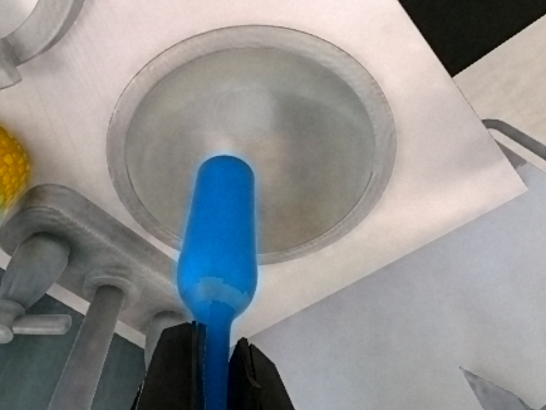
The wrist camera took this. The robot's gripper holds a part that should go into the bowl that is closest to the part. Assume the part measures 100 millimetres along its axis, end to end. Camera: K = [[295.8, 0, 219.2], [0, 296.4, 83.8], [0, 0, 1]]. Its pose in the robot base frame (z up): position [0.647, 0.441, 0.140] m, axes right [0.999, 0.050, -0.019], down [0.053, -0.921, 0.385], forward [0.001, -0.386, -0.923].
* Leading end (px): (225, 175)

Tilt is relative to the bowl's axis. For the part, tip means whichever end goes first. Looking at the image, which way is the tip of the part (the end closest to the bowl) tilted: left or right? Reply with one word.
right

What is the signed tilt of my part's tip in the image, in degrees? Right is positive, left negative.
4°
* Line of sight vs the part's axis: 43 deg
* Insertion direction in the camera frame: [0.02, -0.39, 0.92]

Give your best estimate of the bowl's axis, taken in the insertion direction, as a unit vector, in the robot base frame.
[0.00, 0.00, -1.00]
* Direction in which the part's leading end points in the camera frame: [0.08, -0.44, 0.89]
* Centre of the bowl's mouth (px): (249, 168)
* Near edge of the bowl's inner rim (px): (244, 48)
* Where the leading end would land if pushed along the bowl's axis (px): (225, 167)
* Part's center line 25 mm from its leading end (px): (222, 213)

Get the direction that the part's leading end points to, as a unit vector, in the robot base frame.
[0.06, 0.07, -1.00]
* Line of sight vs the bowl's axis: 39 deg

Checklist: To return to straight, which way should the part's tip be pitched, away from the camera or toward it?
The tip should be pitched 3° away from the camera.

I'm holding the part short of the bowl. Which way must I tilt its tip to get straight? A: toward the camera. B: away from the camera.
B

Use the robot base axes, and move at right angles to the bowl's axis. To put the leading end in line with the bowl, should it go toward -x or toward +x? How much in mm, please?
13 mm +x
